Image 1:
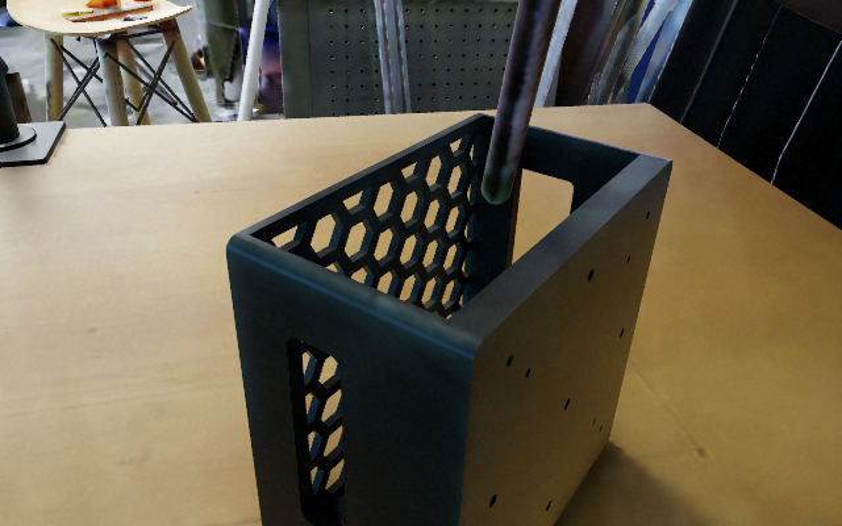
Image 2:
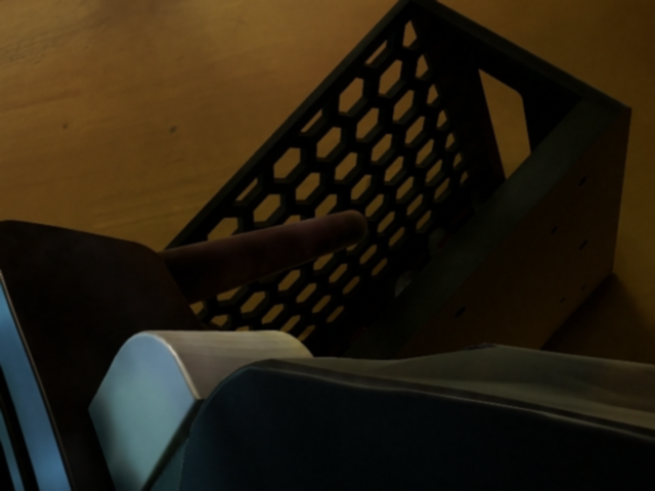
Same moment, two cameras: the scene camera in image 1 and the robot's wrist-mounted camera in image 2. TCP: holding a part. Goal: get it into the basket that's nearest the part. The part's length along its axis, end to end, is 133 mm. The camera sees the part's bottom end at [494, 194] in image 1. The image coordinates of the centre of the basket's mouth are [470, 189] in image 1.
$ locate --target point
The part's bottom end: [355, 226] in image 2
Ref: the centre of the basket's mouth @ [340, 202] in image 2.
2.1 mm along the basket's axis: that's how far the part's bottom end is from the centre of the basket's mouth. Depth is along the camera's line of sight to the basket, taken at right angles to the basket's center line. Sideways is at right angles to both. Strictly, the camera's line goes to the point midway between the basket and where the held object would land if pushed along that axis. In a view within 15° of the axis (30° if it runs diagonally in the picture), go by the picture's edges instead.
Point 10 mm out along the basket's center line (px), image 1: [472, 159]
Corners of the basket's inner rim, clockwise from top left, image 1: [247, 235], [483, 115], [641, 154], [448, 320]
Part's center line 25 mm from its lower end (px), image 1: [508, 138]
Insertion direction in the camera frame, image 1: [-0.03, 0.86, 0.52]
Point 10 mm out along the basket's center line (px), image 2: [328, 187]
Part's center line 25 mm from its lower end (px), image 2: [318, 237]
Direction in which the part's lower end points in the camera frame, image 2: [0.38, -0.13, 0.92]
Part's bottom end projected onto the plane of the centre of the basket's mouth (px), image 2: [357, 229]
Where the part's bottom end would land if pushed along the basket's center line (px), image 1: [494, 201]
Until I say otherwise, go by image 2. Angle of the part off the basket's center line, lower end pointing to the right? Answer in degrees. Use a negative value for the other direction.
+18.7
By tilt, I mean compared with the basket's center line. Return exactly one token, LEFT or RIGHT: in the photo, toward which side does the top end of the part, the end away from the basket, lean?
LEFT
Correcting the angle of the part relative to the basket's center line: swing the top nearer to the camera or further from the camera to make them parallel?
Further
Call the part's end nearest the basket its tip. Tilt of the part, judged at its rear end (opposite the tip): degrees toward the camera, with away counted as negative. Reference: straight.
20.7°
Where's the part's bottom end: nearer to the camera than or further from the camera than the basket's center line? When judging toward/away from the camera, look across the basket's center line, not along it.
Nearer
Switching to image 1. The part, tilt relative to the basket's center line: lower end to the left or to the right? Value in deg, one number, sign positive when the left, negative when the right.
+4.5
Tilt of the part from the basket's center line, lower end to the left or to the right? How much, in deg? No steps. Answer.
Left, 4.5 degrees
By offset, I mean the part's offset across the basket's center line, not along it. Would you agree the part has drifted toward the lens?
Yes
